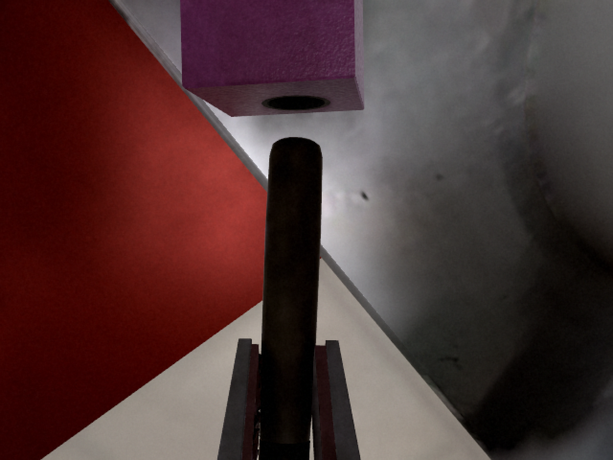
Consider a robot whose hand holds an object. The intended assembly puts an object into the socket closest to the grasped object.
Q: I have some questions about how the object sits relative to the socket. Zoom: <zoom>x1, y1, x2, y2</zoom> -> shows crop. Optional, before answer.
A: <zoom>120, 50, 440, 370</zoom>
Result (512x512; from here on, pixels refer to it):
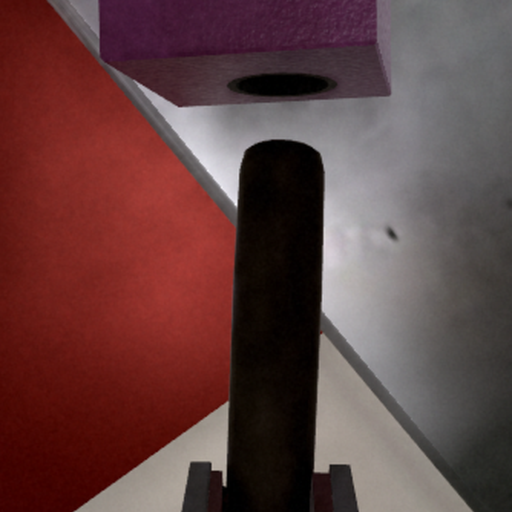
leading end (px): [282, 150]
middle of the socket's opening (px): [282, 85]
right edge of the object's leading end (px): [322, 151]
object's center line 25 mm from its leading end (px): [277, 281]
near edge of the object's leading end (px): [283, 136]
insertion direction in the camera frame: [-0.02, -1.00, -0.02]
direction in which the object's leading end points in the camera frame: [0.03, -0.98, 0.17]
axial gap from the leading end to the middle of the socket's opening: 11 mm
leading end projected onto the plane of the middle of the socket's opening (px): [281, 89]
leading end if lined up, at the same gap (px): [283, 147]
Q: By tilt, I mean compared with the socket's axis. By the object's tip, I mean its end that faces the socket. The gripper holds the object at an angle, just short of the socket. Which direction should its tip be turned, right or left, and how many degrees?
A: Left, 3 degrees
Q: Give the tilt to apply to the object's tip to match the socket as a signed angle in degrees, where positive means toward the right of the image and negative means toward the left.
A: -3°
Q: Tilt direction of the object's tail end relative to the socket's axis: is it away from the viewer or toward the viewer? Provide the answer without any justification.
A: toward
